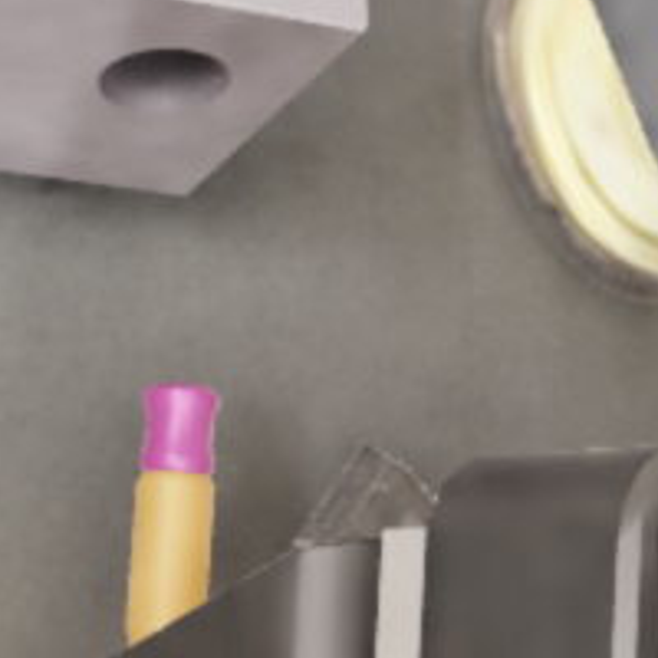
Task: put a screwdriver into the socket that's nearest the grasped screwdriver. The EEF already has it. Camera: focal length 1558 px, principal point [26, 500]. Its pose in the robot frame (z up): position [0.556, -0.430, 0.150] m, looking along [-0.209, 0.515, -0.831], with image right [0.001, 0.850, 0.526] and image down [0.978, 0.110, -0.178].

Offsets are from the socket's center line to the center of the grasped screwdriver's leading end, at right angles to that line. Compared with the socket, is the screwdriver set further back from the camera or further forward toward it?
Further back
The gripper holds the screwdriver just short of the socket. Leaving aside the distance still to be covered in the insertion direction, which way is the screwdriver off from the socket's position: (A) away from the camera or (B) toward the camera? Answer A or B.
A
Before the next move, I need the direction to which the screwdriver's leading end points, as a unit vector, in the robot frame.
[-0.99, 0.00, 0.15]
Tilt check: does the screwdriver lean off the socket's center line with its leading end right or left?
Right
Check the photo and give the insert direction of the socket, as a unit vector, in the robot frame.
[-1.00, 0.00, 0.00]
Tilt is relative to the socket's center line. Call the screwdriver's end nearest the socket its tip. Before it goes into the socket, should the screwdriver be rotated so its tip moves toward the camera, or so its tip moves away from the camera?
It should be rotated so its tip moves away from the camera.
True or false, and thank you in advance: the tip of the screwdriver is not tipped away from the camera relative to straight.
True
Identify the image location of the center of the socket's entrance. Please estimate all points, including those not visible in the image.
[163, 81]
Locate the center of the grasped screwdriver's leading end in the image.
[182, 388]
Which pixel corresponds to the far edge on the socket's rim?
[164, 111]
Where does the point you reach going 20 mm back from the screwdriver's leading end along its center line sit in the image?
[168, 581]
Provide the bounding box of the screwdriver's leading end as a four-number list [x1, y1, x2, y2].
[145, 382, 219, 395]
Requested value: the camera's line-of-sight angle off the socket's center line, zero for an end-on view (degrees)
63°
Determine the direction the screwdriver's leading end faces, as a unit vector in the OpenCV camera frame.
[0.08, -0.99, 0.08]
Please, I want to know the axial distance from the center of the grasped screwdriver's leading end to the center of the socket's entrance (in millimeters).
30.0 mm
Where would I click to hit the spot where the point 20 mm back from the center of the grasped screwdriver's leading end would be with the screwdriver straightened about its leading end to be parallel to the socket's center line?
[186, 579]
